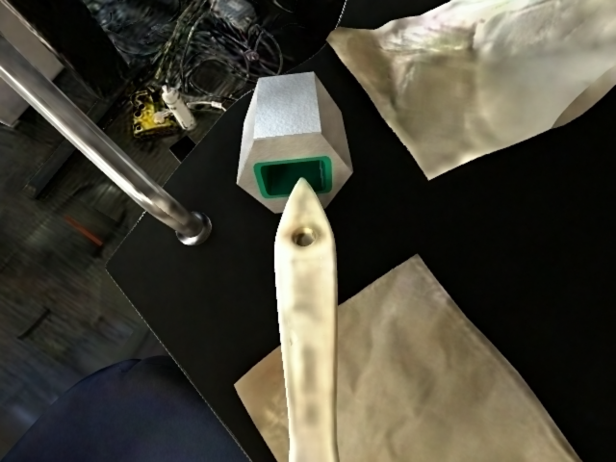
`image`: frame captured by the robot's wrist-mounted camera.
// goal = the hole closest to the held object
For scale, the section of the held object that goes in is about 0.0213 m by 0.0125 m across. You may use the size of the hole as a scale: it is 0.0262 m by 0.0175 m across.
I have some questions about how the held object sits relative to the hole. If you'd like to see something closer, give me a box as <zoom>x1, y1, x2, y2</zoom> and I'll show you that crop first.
<zoom>130, 110, 390, 370</zoom>
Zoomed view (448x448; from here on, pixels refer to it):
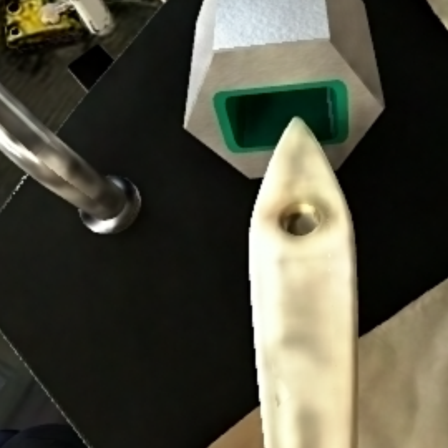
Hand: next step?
Move the held object 3.5 mm left and 2.2 mm to the near side. Then slide it straight in.
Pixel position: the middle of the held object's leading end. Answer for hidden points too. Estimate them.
(298,132)
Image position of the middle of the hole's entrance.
(283,119)
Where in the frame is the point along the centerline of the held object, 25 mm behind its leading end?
(303,217)
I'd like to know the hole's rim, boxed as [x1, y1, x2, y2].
[222, 85, 339, 149]
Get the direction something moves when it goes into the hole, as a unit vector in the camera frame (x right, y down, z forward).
[-0.05, -0.81, 0.59]
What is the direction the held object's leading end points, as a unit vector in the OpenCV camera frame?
[-0.05, -0.82, 0.57]
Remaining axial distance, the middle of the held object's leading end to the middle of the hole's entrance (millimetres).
2.4 mm
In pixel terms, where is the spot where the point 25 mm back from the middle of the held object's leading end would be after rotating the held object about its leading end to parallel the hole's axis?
(303,216)
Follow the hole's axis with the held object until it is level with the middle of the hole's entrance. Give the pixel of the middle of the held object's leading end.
(298,125)
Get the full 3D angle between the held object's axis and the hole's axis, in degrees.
1
